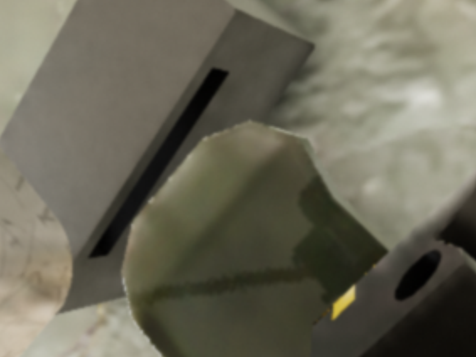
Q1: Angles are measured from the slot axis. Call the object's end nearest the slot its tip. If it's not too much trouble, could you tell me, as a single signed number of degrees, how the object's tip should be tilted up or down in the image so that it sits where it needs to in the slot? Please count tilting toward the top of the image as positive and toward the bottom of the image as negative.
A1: -5.5°
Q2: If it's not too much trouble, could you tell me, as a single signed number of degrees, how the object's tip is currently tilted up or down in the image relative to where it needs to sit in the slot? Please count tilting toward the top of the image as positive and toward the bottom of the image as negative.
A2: +5.5°
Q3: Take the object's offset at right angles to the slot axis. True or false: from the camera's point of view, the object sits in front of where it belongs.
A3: True
